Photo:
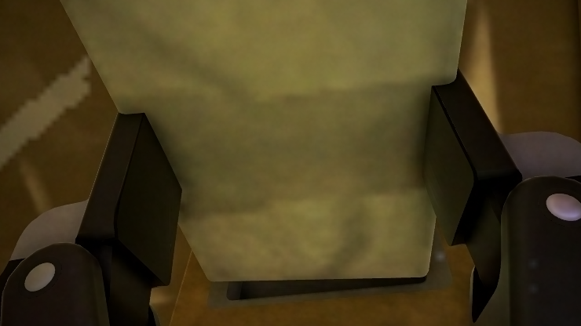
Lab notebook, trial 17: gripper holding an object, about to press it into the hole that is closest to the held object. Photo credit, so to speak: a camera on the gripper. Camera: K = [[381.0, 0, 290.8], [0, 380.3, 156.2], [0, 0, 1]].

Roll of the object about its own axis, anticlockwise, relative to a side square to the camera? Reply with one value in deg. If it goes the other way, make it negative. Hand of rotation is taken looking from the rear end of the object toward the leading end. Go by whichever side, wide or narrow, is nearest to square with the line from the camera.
-10
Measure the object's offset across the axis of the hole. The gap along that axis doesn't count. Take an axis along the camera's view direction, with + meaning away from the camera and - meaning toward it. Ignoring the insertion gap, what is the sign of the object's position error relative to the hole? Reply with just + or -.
-
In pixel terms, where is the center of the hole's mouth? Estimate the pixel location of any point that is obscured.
[320, 260]
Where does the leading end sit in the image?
[314, 250]
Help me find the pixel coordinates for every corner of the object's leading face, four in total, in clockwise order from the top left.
[222, 227], [414, 218], [428, 280], [207, 284]
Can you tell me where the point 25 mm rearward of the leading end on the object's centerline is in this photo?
[304, 196]
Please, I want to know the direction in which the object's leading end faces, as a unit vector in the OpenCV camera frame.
[0.15, 0.75, 0.64]
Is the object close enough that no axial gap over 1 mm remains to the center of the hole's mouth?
no
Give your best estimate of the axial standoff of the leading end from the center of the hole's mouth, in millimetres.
11.9
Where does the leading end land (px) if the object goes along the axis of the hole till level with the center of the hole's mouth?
[322, 270]
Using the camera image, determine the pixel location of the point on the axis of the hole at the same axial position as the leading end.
[312, 239]
